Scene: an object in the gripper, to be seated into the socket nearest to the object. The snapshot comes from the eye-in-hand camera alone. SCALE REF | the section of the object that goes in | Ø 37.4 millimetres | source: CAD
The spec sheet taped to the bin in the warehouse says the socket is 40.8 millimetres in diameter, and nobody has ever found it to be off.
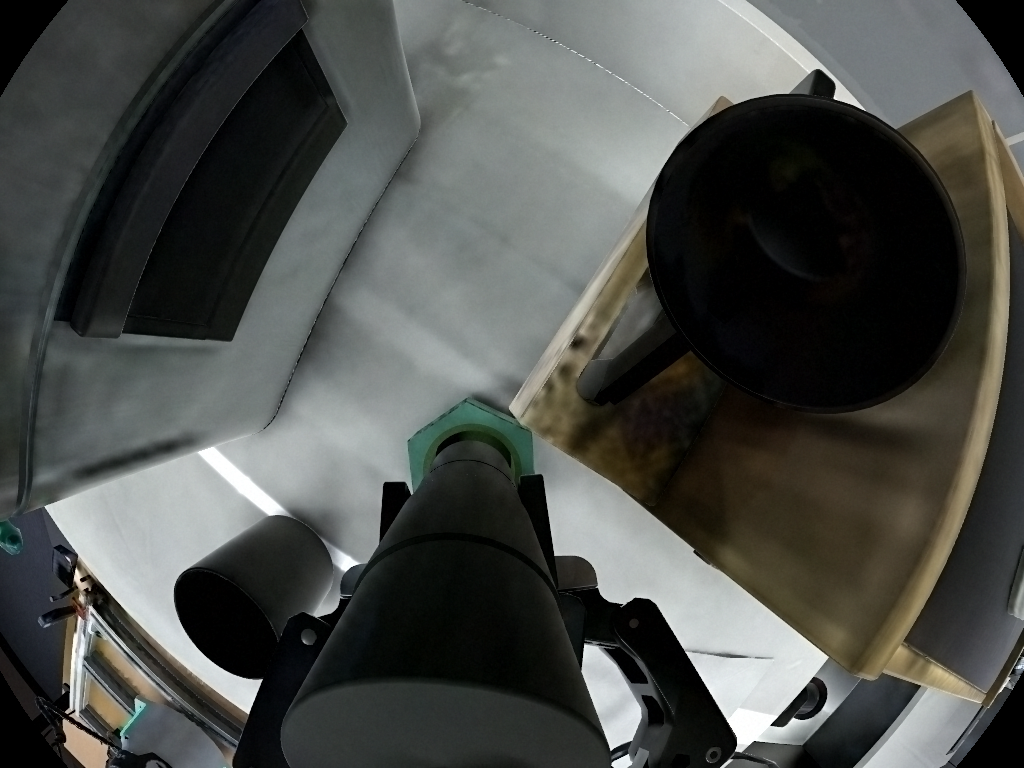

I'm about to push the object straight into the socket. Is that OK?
Yes. It's lined up and straight, so push it straight in.
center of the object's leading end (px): (470, 481)
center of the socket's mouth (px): (472, 472)
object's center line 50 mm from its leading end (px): (466, 517)
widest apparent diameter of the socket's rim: 85 px
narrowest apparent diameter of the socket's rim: 82 px
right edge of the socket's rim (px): (515, 472)
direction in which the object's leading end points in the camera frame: [-0.08, 0.00, 1.00]
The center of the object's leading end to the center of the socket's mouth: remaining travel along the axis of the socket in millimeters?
Can't tell exactly from nearly end-on: probably 4 to 25 mm. A side view would help.
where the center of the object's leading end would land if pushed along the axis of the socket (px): (470, 474)
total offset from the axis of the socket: 1 mm
